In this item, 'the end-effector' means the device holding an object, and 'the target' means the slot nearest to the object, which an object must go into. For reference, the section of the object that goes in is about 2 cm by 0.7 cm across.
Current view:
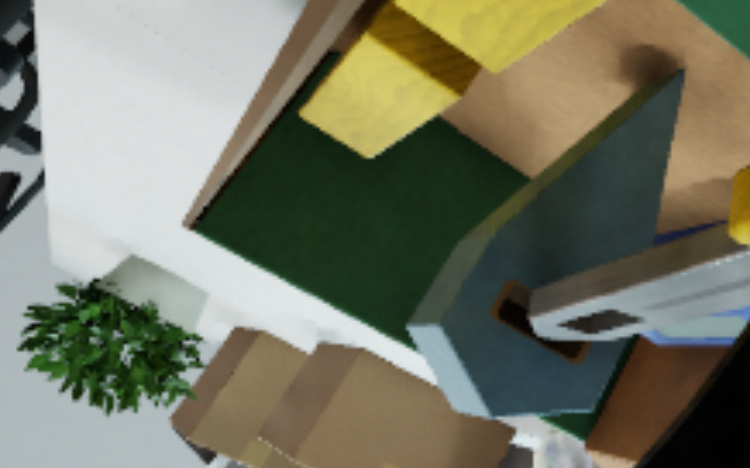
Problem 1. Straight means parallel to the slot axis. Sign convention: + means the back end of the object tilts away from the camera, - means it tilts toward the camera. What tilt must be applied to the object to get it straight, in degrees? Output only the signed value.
-9
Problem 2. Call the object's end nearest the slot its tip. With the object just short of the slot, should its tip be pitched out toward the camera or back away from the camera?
Back away from the camera
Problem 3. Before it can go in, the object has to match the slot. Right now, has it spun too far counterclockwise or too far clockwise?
counterclockwise
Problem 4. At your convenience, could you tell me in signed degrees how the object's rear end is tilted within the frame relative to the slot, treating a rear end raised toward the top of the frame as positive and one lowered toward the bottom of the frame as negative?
+7°
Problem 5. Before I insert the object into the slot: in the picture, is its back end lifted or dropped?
Lifted
